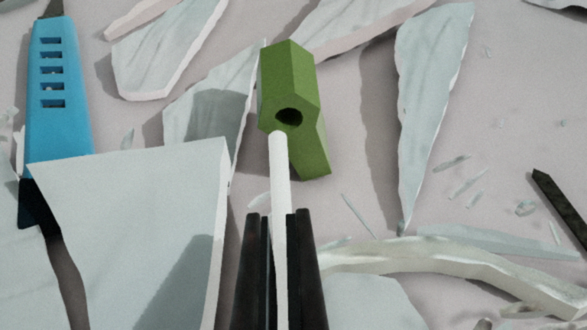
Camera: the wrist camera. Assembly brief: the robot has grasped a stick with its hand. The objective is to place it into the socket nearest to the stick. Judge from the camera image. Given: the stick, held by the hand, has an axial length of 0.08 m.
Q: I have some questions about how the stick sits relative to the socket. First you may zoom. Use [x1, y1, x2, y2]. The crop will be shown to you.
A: [220, 60, 350, 190]
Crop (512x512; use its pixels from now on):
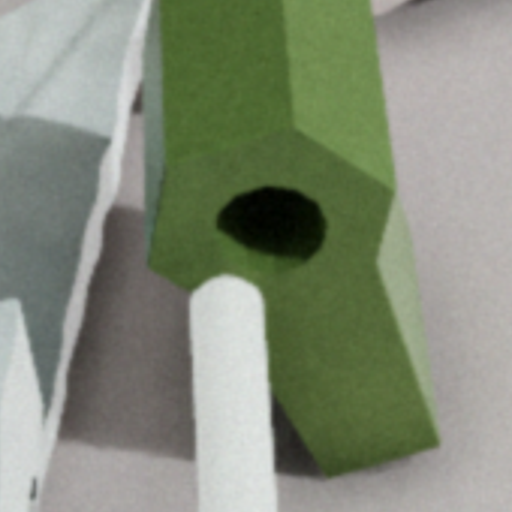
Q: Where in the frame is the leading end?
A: (225, 287)
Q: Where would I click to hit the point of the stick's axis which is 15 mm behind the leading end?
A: (233, 419)
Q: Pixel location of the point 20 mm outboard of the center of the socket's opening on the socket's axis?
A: (281, 376)
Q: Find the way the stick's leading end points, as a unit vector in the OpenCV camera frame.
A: [-0.06, -0.84, 0.53]
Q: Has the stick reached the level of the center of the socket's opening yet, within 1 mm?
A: yes
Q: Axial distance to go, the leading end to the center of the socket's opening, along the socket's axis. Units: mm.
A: 0.6 mm
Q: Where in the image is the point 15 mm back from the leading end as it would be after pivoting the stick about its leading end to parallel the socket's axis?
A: (231, 396)
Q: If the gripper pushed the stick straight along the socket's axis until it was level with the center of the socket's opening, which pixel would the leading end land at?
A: (225, 283)
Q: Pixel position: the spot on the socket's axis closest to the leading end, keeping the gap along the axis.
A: (270, 234)
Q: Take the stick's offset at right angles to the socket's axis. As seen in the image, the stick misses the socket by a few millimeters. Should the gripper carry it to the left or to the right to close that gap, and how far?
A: To the right, 4.7 mm
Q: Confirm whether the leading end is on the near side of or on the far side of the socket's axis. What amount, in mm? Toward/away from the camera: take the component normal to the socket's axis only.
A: 6.3 mm to the far side
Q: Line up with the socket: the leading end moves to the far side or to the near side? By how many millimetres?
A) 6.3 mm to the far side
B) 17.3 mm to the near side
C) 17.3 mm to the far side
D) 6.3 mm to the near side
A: D
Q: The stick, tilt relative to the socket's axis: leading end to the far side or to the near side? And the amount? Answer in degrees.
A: 13° to the near side
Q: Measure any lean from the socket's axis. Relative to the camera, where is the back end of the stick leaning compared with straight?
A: Away from the camera
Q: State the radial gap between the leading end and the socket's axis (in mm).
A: 7.8
